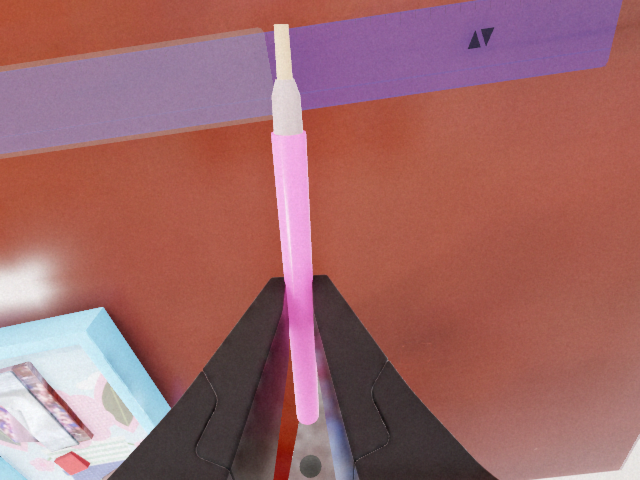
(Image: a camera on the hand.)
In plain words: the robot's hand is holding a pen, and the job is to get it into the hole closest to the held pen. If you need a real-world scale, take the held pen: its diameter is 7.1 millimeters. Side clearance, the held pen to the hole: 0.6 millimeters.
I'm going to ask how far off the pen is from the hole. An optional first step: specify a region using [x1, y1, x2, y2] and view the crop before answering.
[250, 320, 410, 480]
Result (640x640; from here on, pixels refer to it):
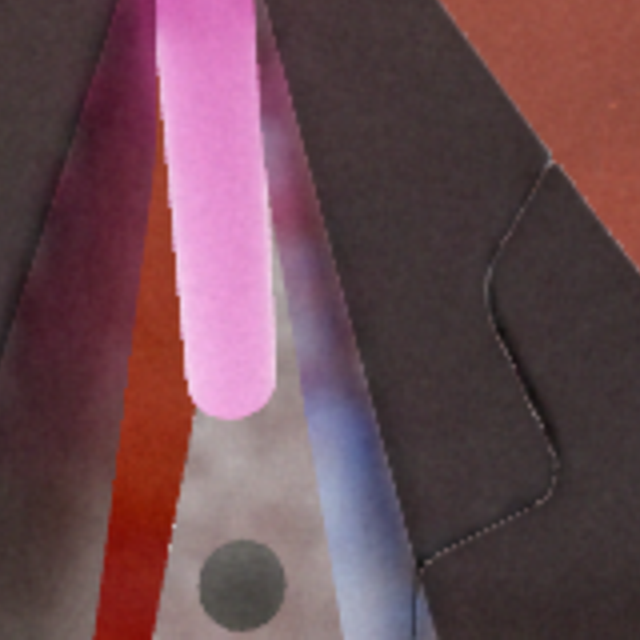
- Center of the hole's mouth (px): (242, 584)
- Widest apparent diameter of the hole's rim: 93 px
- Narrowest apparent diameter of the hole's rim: 88 px
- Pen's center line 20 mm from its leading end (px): (219, 202)
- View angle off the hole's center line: 29 deg
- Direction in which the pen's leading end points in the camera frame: [0.03, 0.88, 0.47]
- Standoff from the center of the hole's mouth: 34 mm
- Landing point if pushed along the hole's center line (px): (242, 613)
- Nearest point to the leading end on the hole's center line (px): (231, 348)
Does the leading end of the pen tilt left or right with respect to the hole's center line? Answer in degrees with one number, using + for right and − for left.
+1
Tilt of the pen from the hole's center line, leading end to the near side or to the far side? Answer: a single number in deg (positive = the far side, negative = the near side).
-1
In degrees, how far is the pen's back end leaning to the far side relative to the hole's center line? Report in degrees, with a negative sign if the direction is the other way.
+1
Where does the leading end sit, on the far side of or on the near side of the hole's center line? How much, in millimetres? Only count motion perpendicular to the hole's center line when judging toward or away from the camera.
Near side, 3 mm
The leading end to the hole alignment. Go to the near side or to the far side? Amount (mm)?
Far side, 3 mm
